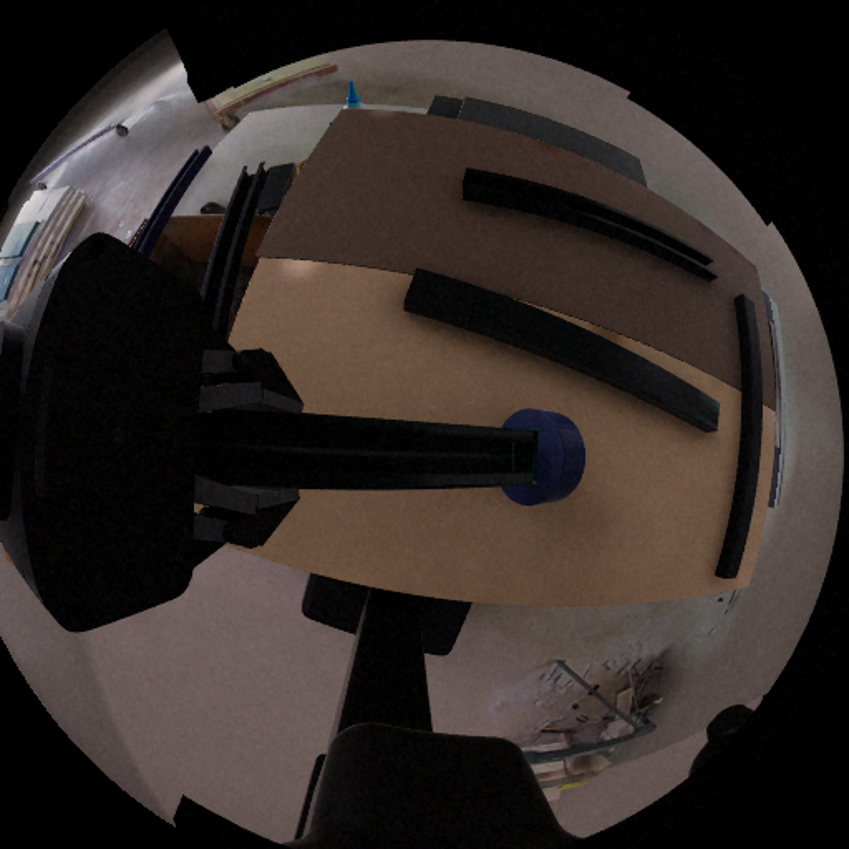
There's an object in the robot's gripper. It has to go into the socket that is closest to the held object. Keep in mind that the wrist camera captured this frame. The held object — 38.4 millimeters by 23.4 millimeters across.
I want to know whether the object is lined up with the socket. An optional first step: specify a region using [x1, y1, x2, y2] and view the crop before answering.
[350, 300, 650, 600]
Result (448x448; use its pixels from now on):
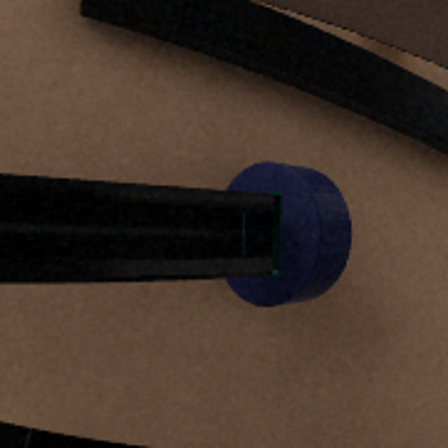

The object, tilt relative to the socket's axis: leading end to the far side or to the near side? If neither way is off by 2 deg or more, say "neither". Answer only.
near side

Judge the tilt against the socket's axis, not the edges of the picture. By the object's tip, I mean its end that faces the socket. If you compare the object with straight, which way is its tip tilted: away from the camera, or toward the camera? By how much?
Toward the camera, 5.3 degrees

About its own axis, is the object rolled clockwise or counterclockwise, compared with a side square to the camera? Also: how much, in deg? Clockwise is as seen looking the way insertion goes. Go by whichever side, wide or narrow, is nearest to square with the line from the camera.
counterclockwise, 0.7 deg

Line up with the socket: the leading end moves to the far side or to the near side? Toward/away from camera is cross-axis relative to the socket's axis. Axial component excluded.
far side

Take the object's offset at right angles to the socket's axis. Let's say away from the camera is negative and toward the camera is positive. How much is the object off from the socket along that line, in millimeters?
+8 mm

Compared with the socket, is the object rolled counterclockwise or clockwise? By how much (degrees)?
counterclockwise, 2.1 deg

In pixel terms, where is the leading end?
(257, 235)

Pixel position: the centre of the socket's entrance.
(261, 234)

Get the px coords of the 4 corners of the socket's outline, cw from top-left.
(245, 196), (281, 194), (278, 275), (243, 271)

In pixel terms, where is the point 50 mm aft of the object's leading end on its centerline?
(169, 234)

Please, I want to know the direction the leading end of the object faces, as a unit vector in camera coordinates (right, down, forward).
[0.91, 0.06, 0.42]

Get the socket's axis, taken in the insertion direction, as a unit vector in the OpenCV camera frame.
[0.86, 0.07, 0.50]

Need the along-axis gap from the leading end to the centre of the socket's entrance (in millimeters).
12 mm

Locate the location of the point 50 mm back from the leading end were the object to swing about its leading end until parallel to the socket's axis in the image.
(175, 234)
